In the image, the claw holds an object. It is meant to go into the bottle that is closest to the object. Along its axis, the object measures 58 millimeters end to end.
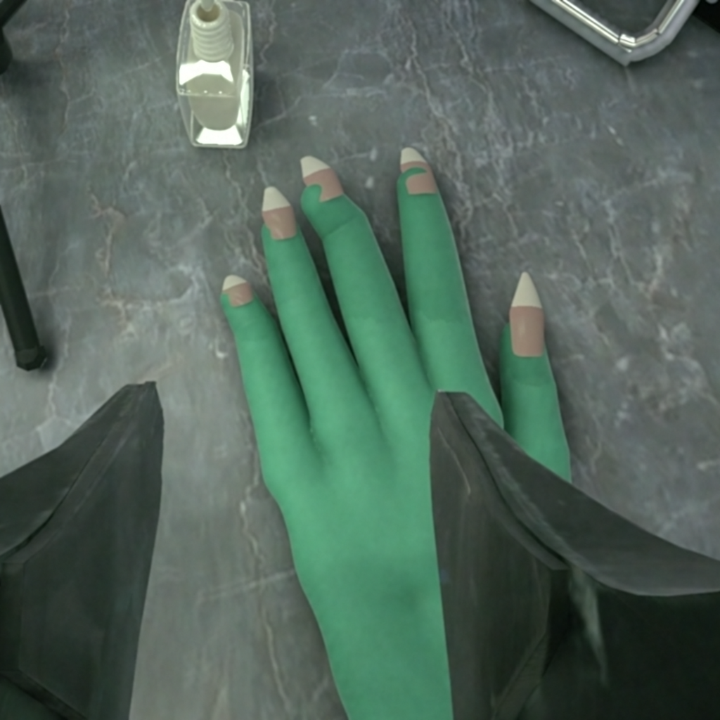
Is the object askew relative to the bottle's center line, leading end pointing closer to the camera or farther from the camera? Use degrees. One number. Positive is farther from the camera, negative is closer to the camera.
+8
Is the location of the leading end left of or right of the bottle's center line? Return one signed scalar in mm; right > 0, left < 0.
+0.3
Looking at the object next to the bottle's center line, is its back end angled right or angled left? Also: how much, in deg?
right, 4°
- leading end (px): [208, 7]
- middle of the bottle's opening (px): [208, 11]
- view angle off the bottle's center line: 39°
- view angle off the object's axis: 32°
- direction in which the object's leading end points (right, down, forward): [-0.14, 0.17, 0.98]
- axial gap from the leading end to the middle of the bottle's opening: 1.2 mm
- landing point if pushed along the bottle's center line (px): [208, 10]
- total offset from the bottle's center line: 0.4 mm
